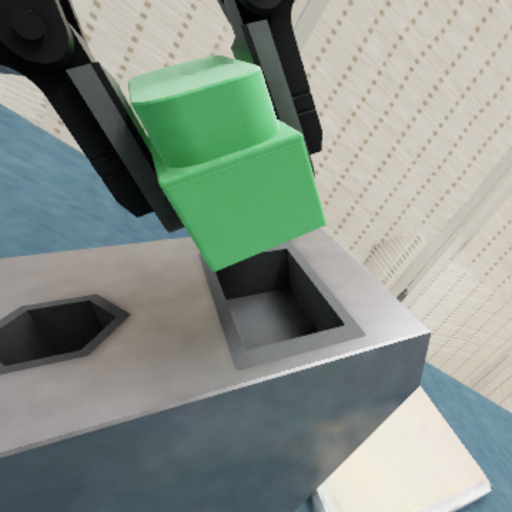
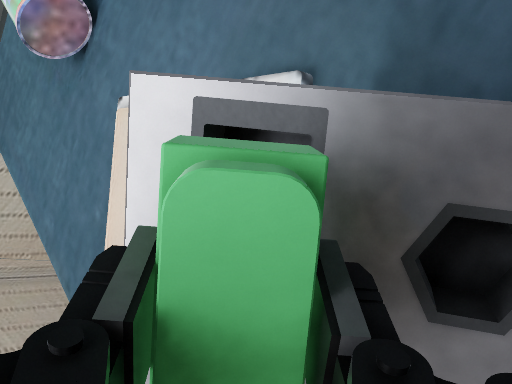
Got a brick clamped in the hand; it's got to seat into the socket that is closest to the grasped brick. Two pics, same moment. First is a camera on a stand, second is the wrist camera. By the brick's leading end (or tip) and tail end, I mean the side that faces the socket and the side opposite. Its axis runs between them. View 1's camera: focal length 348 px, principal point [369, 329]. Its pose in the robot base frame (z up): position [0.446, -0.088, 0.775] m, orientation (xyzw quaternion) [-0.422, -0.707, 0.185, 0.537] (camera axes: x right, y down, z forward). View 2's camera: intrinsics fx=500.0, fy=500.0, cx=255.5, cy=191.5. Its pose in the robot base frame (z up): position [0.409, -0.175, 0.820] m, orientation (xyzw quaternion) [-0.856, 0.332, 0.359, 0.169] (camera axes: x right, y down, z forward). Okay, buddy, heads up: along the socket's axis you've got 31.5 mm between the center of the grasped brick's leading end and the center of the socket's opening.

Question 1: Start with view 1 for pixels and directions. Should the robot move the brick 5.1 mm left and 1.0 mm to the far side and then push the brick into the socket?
No. That move goes the wrong way. Tilt the brick's tail end 15.4° right and 4.7° to the far side, pivoting on its leading end. Move the brick 5.1 mm right and 1.0 mm to the far side. Then slide it straight in.
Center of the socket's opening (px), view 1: [270, 288]
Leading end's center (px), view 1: [243, 205]
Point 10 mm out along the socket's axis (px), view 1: [267, 264]
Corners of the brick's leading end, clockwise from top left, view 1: [182, 192], [263, 163], [328, 224], [212, 273]
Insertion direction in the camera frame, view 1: [-0.07, 0.80, 0.60]
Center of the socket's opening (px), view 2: [247, 234]
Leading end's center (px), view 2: [234, 270]
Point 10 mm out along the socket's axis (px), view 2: [238, 243]
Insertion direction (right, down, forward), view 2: [0.25, -0.18, 0.95]
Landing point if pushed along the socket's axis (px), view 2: [264, 236]
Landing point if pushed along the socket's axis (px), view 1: [256, 291]
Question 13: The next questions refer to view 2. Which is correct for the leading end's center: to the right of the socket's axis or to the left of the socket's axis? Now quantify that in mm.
Right, 5.2 mm
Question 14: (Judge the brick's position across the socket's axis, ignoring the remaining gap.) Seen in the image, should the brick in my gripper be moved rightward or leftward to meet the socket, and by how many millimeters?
Leftward, 5.2 mm
